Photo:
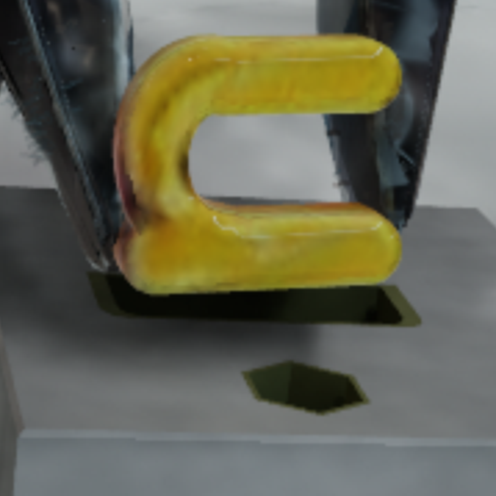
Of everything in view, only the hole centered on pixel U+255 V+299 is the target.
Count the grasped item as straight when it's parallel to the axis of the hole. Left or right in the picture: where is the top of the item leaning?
Left

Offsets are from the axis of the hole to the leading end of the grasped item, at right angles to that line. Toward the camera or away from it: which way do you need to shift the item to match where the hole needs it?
Away

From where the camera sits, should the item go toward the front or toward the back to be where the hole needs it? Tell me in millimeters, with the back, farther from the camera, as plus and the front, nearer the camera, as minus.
+14.7 mm

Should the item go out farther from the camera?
Yes

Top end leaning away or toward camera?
away

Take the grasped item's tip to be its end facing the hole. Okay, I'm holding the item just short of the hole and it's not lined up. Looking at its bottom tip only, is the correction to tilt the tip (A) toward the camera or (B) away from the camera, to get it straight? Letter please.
B
